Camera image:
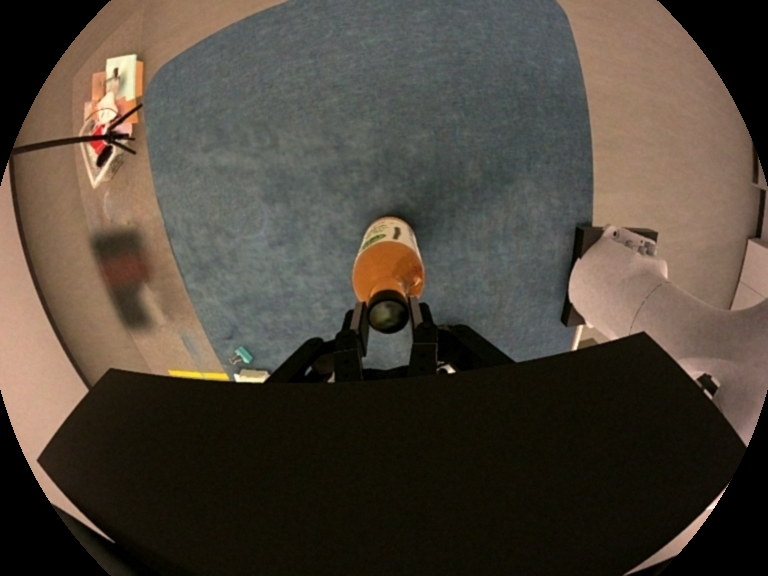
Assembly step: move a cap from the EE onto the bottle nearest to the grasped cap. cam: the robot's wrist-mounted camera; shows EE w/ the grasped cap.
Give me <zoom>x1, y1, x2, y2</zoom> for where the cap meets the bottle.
<zoom>340, 260, 440, 360</zoom>
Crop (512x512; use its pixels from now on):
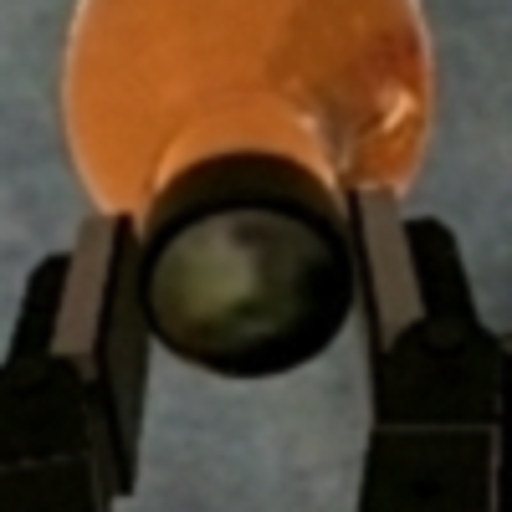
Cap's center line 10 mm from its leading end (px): (244,276)
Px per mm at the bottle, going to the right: 6.9
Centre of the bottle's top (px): (243,224)

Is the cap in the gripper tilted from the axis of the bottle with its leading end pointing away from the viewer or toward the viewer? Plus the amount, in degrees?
1° toward

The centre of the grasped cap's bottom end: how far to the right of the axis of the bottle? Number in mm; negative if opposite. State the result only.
0.4
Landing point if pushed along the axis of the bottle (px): (245,234)
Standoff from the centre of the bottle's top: 1.9 mm

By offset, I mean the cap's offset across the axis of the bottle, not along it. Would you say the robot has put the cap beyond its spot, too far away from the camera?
Yes

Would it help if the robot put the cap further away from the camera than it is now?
No
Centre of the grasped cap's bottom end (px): (245,240)
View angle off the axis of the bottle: 28°
